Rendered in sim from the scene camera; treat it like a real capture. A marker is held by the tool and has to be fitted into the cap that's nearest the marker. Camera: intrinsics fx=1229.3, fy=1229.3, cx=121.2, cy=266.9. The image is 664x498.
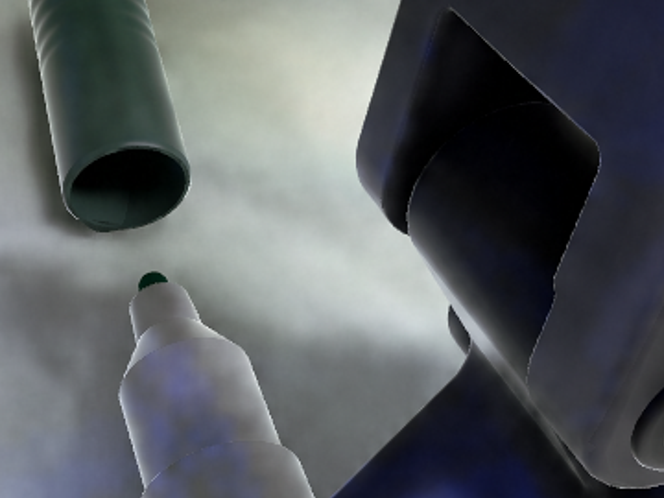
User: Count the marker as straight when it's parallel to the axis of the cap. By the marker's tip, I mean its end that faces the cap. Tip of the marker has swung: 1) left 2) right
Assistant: 1
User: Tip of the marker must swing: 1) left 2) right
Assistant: 2
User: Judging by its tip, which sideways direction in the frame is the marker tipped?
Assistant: Left
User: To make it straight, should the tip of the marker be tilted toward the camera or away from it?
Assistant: The tip should be tilted 4° toward the camera.
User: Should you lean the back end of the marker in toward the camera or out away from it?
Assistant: away
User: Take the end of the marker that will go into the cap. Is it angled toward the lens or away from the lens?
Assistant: Away from the lens
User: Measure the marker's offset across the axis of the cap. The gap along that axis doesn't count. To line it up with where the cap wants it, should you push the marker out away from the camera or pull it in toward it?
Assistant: Push out
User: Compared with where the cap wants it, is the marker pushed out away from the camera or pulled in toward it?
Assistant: Pulled in
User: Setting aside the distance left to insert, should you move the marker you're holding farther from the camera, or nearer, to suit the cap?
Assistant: Farther
